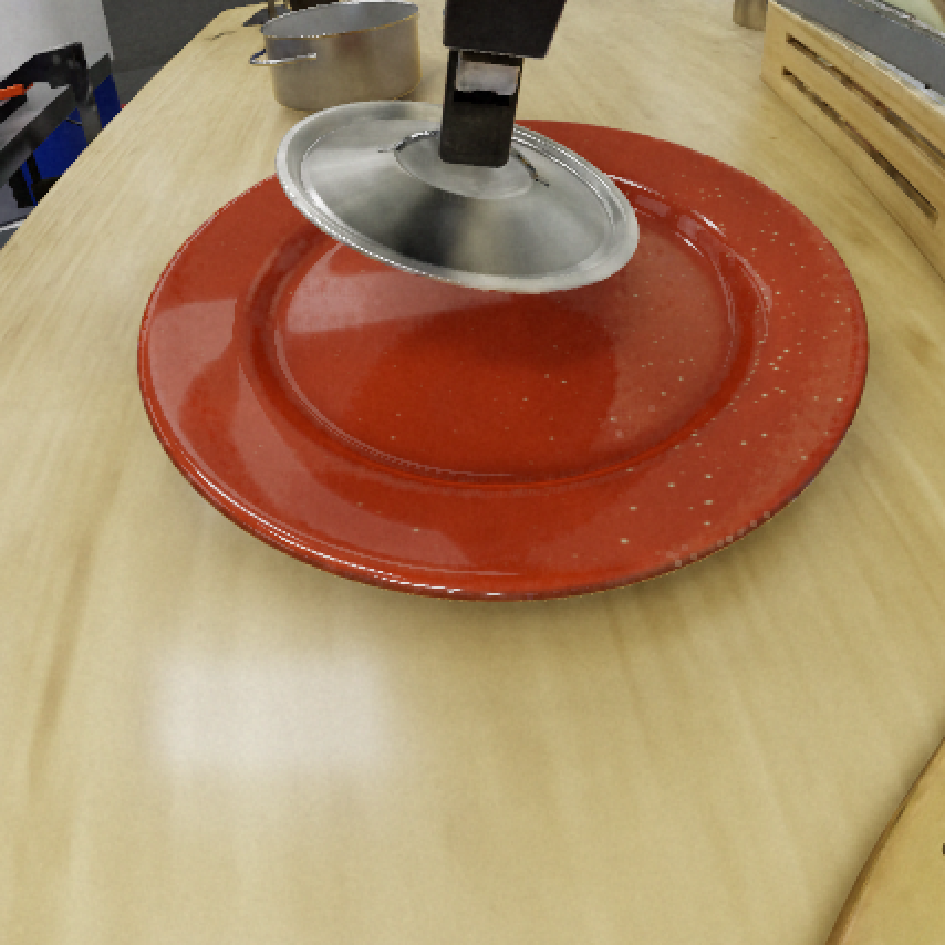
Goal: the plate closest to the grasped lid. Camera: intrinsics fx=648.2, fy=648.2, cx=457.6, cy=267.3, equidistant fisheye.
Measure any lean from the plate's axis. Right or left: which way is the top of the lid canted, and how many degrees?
Right, 16 degrees

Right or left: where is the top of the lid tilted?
right

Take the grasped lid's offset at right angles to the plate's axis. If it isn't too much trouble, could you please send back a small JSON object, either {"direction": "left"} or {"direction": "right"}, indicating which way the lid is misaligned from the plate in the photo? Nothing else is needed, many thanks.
{"direction": "left"}

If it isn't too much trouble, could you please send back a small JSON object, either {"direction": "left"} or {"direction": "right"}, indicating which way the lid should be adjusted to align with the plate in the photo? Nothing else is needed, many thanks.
{"direction": "right"}

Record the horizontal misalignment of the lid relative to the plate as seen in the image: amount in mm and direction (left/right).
13 mm left
